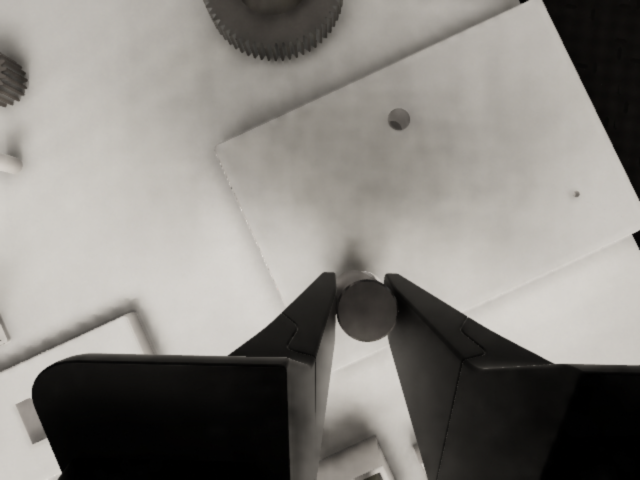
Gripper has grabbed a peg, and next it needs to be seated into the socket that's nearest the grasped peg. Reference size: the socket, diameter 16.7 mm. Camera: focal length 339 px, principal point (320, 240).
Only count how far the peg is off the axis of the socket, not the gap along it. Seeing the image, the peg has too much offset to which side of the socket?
The left
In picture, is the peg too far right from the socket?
No
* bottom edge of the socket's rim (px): (363, 312)
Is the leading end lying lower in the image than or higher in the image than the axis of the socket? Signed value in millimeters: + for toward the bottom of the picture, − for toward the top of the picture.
-1.2
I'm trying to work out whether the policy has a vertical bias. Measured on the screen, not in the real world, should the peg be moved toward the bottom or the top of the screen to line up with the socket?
Bottom
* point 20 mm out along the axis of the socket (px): (369, 299)
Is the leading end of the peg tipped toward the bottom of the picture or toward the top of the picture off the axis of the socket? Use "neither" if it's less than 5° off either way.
neither
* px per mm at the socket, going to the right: 2.4
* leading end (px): (353, 289)
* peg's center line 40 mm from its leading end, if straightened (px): (365, 307)
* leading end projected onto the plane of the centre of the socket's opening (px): (352, 289)
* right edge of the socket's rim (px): (383, 292)
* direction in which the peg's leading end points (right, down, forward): [0.02, 0.04, 1.00]
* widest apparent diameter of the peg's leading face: 40 px
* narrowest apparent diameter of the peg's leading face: 40 px
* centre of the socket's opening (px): (362, 292)
